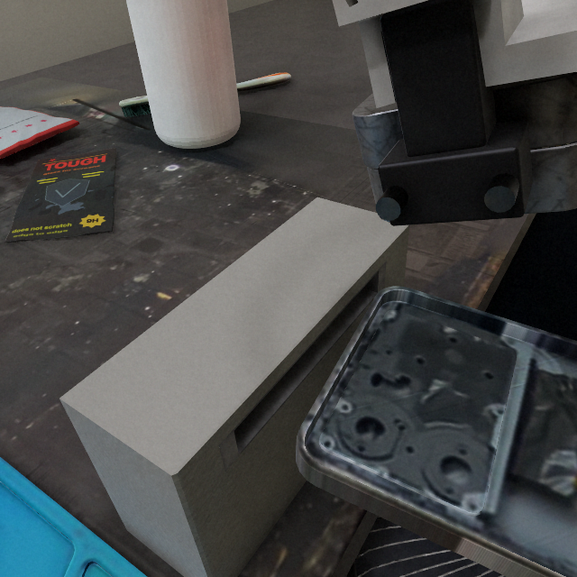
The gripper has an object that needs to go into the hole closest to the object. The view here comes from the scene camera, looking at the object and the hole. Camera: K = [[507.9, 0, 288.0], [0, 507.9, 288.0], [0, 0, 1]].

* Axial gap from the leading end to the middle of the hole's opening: 8.4 mm
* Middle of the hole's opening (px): (318,349)
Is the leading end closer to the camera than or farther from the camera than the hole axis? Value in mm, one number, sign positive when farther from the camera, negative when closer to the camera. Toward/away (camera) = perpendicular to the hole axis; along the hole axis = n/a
-0.3
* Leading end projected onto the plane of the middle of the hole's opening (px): (318,349)
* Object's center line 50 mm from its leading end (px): (515,426)
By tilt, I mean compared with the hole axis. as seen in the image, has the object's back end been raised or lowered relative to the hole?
it's been raised.
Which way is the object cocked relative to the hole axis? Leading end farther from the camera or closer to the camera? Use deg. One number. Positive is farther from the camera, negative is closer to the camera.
-9
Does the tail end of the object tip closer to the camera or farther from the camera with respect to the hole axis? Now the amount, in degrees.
Farther, 9°
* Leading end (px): (341,359)
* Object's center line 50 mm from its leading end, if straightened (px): (514,434)
